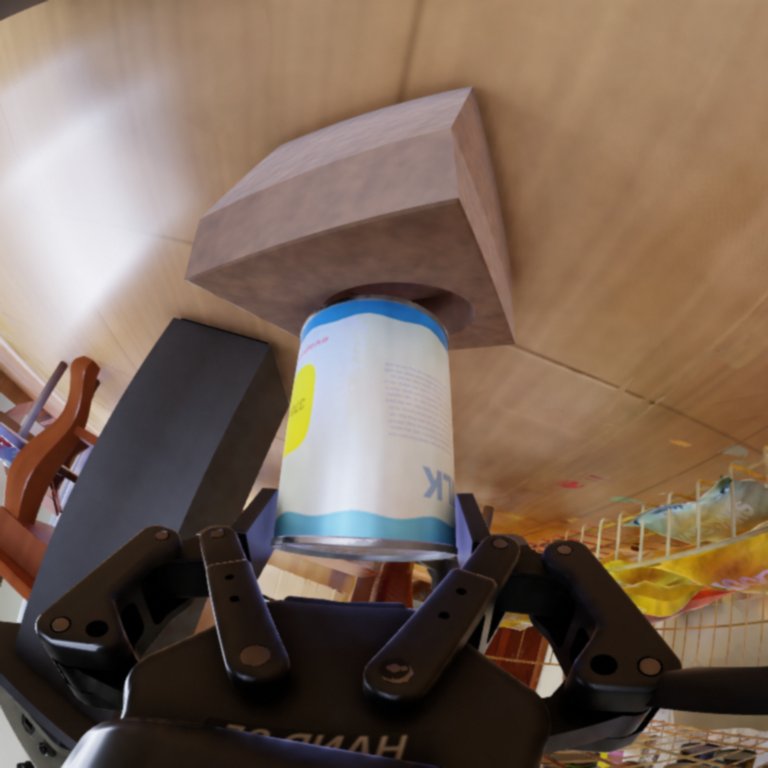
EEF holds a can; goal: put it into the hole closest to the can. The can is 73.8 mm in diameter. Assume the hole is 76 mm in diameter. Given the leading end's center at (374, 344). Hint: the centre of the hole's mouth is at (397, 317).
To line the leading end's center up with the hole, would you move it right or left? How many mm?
11.1 mm right
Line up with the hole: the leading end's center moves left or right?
right
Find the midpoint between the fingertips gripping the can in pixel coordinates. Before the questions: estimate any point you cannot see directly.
(367, 505)
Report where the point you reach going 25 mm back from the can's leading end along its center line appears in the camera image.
(372, 387)
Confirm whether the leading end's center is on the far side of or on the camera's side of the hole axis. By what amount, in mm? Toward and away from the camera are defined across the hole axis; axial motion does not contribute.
5.4 mm to the far side
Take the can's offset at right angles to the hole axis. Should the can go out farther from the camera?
No
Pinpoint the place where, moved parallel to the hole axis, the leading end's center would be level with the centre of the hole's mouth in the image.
(375, 320)
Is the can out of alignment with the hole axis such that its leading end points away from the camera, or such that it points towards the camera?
away
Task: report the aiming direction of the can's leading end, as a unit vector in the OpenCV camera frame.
[0.03, -0.87, 0.49]
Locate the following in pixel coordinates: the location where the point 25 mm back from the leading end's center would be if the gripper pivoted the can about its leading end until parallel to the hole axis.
(372, 393)
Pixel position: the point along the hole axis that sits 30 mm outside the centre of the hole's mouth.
(396, 376)
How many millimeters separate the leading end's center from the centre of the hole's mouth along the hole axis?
12.4 mm
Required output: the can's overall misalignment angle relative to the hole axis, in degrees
17.0
